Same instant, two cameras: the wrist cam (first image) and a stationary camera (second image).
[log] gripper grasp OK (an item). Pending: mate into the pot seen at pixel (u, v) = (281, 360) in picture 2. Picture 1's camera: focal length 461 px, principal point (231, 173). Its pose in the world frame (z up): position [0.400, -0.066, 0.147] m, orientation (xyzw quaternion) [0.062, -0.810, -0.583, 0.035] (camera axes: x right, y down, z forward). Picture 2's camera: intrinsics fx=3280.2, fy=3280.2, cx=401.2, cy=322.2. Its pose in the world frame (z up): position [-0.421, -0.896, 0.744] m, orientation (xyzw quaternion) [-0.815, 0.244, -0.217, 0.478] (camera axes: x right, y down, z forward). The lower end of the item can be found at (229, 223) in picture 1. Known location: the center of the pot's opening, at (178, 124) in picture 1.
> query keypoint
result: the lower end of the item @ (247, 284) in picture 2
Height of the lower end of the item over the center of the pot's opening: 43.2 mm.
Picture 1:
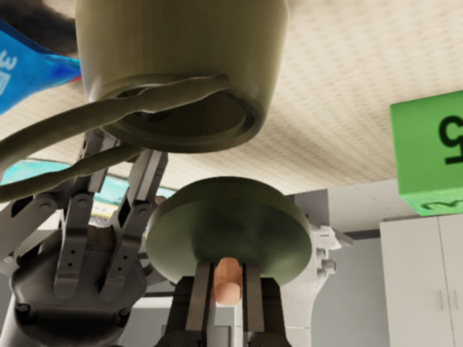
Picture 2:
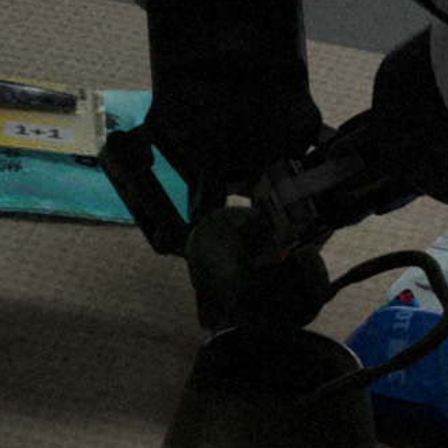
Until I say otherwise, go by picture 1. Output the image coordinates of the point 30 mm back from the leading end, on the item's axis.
(227, 286)
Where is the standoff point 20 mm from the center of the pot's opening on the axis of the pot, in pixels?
(175, 167)
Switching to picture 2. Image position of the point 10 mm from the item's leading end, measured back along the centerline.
(256, 270)
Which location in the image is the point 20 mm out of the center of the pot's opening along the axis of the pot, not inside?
(285, 321)
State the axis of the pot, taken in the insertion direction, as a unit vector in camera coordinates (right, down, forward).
[-0.12, 0.89, 0.45]
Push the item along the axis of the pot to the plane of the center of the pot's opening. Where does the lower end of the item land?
(238, 371)
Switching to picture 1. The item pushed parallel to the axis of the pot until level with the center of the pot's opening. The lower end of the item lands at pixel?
(231, 128)
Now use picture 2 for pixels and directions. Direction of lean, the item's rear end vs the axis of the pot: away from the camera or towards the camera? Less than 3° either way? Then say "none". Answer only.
Towards
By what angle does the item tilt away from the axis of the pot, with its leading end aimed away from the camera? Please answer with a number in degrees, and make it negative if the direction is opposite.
18.3
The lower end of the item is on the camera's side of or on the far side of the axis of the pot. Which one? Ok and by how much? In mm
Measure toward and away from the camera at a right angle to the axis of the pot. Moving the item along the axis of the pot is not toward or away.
Camera's side, 14.7 mm
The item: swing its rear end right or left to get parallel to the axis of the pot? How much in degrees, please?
Left, 19.4°
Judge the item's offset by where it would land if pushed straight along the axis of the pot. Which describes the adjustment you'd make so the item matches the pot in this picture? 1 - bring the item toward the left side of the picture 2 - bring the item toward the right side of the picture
2
